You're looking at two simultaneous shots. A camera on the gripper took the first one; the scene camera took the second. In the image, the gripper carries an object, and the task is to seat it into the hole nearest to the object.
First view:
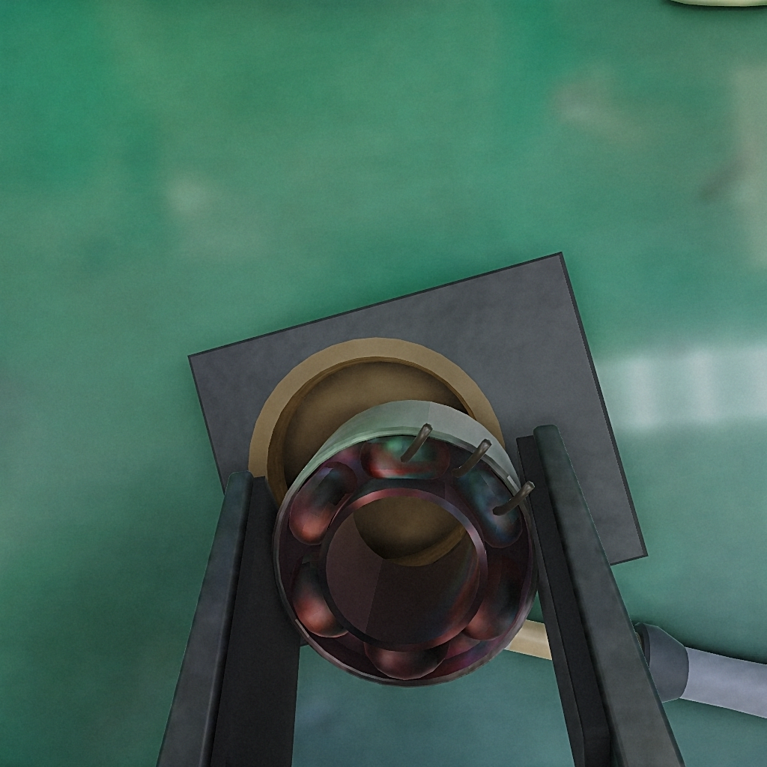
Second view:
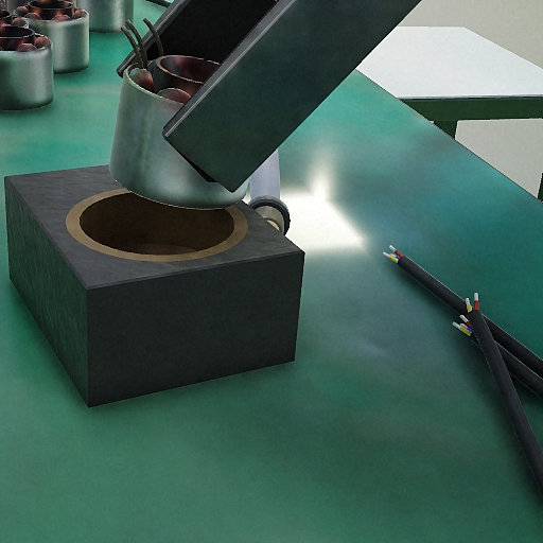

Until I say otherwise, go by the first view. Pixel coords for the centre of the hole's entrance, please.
(376,466)
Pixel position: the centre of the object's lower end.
(412,506)
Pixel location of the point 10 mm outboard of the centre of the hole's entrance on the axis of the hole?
(373,470)
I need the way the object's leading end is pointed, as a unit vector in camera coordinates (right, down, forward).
[0.08, -0.12, 0.99]
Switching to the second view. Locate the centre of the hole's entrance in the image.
(157,221)
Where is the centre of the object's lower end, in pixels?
(178,179)
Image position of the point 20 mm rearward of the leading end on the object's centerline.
(189,121)
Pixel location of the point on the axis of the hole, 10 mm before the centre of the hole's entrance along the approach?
(158,192)
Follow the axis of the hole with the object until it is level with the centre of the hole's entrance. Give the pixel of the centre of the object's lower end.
(177,210)
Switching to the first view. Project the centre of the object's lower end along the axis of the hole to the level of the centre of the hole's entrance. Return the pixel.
(412,500)
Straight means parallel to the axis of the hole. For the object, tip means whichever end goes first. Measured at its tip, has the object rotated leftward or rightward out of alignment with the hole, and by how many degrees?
Rightward, 2°
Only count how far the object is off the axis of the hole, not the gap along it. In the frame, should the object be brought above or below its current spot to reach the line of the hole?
Above
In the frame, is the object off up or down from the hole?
down
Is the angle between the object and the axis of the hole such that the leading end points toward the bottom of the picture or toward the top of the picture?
Up
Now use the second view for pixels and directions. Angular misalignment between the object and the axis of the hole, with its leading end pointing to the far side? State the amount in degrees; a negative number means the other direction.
1
